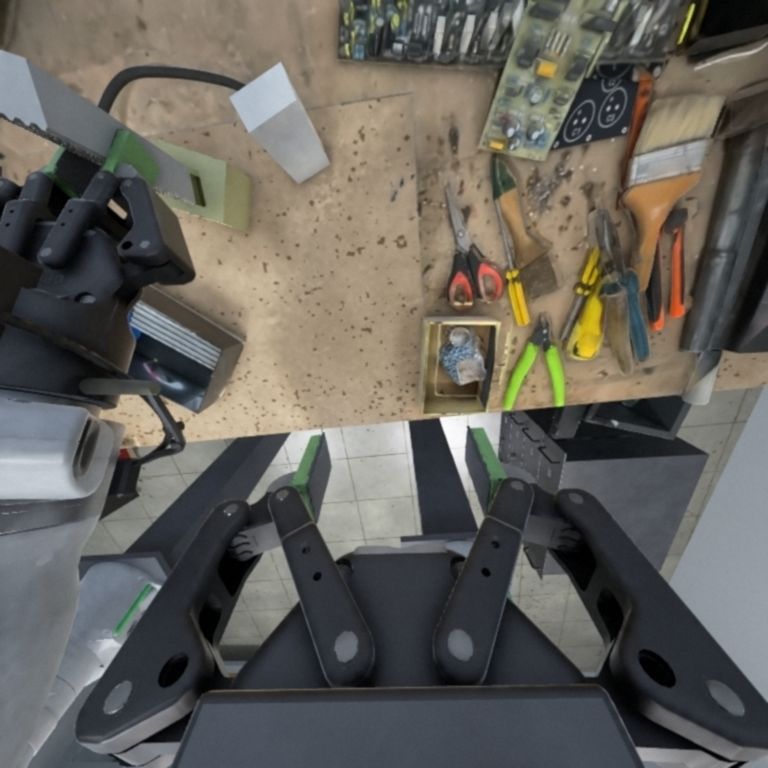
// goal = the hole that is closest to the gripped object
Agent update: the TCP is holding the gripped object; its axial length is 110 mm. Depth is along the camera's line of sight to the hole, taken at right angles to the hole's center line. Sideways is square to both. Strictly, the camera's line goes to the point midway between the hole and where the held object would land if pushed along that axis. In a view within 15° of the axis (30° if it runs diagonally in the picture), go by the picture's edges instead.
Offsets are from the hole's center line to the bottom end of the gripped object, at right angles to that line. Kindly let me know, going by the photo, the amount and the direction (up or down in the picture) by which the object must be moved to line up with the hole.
Up, 2 mm
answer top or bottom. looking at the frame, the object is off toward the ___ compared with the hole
bottom
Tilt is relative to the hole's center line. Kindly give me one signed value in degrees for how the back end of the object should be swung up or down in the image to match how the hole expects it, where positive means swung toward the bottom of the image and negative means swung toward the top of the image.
+4.1°
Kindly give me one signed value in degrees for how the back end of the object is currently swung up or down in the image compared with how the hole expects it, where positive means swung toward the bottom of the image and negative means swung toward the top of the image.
-4.1°
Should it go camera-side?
No.
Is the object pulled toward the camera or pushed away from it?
pulled
